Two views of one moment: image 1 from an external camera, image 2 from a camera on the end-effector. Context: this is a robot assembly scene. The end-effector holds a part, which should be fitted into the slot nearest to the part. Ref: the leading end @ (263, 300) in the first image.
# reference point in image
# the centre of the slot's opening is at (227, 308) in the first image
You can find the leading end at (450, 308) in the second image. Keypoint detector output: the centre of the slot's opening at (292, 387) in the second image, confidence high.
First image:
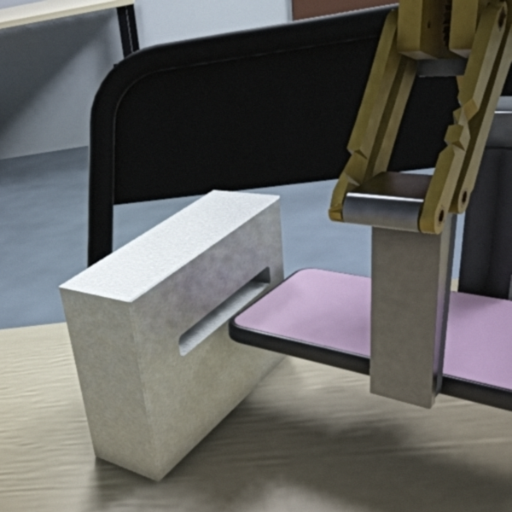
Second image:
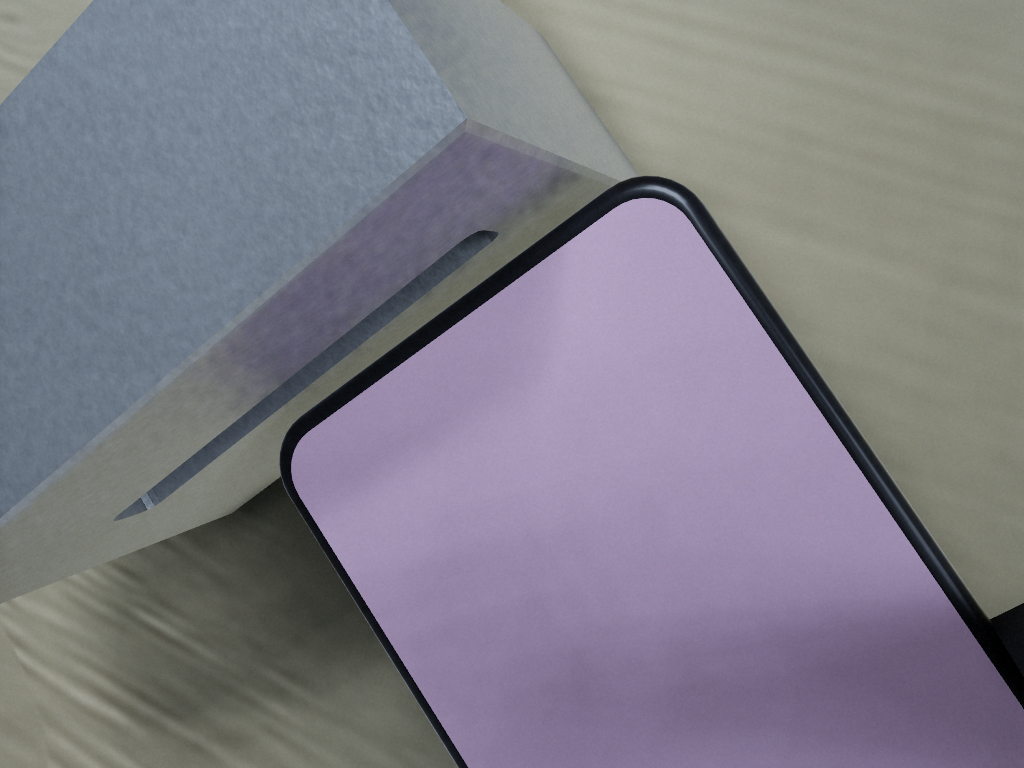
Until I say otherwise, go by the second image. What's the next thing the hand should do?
Roll the part 3.0° anticlockwise, as seen from its rear end. Move the part 0.0252 m to the left and 0.0046 m further from the camera. Then push it straight in.
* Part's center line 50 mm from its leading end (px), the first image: (368, 321)
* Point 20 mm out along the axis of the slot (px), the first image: (267, 316)
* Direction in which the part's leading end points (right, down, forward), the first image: [-0.73, -0.21, 0.66]
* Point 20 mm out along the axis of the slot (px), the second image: (365, 503)
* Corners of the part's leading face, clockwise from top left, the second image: (272, 433), (636, 164), (645, 171), (298, 426)
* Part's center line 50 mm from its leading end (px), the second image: (644, 606)
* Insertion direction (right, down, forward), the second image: [-0.55, -0.83, 0.10]
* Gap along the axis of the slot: 0.0035 m
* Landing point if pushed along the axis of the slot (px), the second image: (437, 288)
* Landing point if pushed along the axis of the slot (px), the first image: (256, 299)

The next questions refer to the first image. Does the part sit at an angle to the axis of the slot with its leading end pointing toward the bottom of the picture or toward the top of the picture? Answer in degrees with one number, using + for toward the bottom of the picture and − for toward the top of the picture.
-0.9

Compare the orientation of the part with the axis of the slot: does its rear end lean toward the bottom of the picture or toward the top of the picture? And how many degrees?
Down, 0.9°

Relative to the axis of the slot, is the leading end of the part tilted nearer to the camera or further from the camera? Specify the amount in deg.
0.0°
